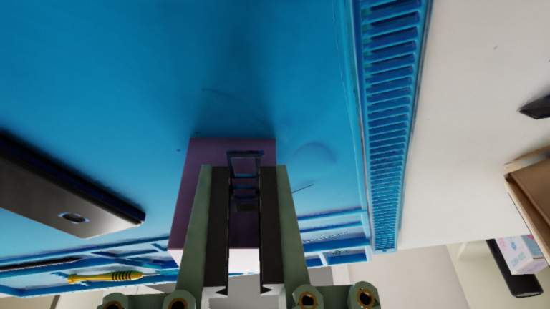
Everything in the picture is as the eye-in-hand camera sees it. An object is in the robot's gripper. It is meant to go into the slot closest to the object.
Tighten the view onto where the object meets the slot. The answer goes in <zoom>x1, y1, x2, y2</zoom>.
<zoom>190, 140, 290, 240</zoom>
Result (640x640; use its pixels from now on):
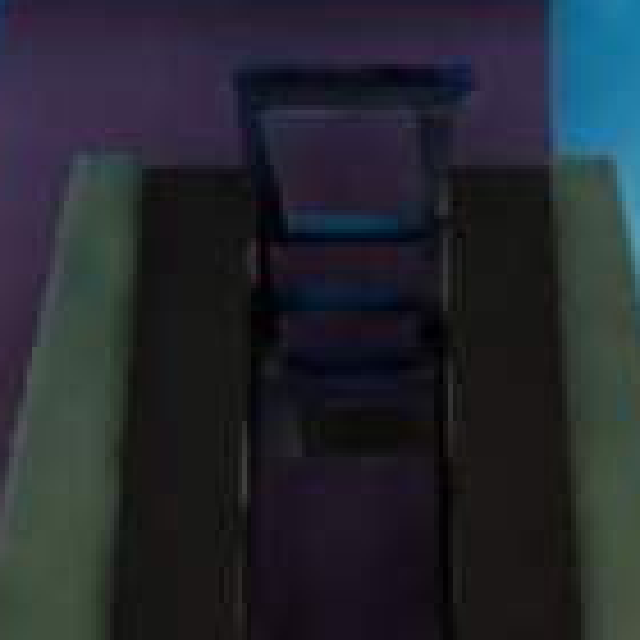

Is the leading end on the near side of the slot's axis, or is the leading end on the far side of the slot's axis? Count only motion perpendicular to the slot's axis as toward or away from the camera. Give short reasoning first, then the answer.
Leading end at [351, 366], slot at [399, 431]
Gap along the axis ≈ 2.1 mm
Pushed straight in, it lands at [352, 379]
Its miss has a component of 55.8 px to the far side
Scale that way ≈ 11.03 px/mm
Offset = 55.8 / 11.03 = 5.1 mm
So: far side

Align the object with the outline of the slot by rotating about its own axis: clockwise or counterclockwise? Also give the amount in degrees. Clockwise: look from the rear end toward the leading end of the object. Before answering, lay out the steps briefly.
Across its leading end, its midline runs from [265, 367] to [437, 365]
Matched to the slot, that would run from [265, 365] to [437, 366]
So it's rolled about 1° counterclockwise
So: clockwise, 1°

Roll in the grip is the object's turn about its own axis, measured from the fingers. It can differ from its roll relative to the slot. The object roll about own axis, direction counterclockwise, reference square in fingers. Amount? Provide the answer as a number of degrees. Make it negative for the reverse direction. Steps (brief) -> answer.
Across its leading end, its midline runs from [265, 367] to [437, 365]
Square in the fingers, that would run from [265, 368] to [437, 363]
So it's rolled about 1° clockwise
So: -1

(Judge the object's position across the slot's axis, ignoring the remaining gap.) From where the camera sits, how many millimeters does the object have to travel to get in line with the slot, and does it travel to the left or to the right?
3.5 mm, to the right

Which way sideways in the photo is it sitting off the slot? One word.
left

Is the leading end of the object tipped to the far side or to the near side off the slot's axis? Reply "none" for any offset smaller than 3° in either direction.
none

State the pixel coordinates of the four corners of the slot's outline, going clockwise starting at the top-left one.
[294, 406], [506, 406], [506, 455], [290, 456]

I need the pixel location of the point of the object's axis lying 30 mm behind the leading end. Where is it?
[339, 144]

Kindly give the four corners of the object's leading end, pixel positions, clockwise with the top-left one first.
[265, 358], [437, 356], [437, 374], [264, 375]

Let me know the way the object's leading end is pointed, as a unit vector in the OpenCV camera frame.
[-0.05, 0.62, 0.78]
